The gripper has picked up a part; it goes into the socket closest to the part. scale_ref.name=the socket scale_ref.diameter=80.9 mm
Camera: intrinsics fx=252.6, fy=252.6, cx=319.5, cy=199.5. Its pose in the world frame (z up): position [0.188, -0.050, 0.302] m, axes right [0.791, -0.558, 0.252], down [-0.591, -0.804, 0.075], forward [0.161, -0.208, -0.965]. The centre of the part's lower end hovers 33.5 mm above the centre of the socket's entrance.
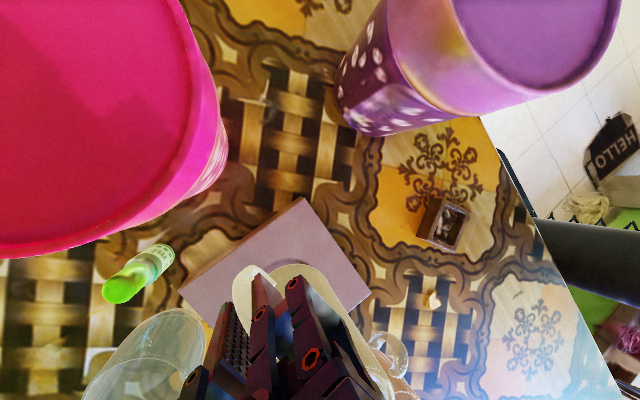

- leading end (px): (293, 302)
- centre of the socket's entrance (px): (286, 293)
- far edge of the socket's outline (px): (296, 325)
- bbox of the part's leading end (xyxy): [252, 263, 331, 339]
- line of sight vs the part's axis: 29.8°
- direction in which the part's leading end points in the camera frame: [-0.27, -0.11, 0.96]
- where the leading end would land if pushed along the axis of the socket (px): (288, 288)
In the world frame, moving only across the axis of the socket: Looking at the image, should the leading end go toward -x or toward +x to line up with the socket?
-x
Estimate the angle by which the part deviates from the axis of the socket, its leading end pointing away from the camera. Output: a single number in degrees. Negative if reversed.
-2.2
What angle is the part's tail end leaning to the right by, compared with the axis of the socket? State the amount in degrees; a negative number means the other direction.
+0.4
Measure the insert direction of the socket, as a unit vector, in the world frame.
[0.00, 0.00, -1.00]
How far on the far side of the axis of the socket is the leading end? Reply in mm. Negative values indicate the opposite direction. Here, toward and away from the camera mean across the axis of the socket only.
-6
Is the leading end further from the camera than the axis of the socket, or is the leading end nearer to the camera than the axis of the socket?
nearer
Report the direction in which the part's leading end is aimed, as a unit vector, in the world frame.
[0.01, 0.04, -1.00]
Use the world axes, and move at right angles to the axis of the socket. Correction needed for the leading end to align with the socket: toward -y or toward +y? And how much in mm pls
-y, 4 mm
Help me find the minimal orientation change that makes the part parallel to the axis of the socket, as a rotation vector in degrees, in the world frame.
[-2, 0, 0]
